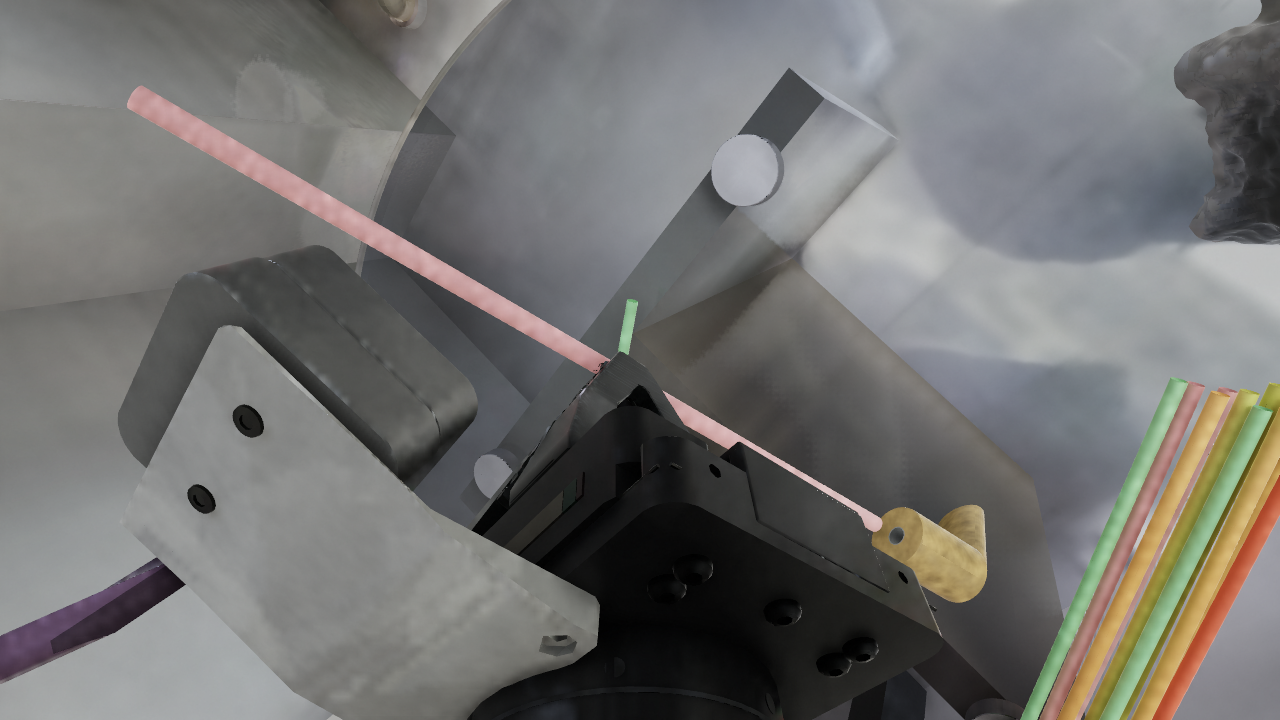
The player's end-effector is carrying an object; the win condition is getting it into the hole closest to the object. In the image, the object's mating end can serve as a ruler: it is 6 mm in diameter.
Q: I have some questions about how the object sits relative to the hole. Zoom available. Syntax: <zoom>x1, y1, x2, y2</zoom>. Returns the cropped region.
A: <zoom>860, 490, 960, 590</zoom>
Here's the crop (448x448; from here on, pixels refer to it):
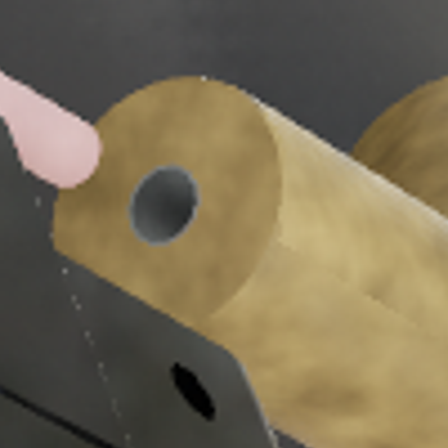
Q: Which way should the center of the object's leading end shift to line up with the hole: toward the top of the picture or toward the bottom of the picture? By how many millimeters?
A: up, 0.3 mm
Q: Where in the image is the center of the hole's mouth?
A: [163, 204]
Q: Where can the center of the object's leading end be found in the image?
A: [70, 153]
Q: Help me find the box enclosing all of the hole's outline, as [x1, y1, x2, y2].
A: [131, 168, 195, 241]
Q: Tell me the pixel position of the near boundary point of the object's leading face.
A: [95, 168]
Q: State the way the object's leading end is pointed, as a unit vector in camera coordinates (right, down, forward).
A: [0.78, 0.47, 0.41]
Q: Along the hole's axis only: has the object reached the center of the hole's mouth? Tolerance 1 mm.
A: no
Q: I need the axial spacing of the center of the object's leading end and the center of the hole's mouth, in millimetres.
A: 12.4 mm
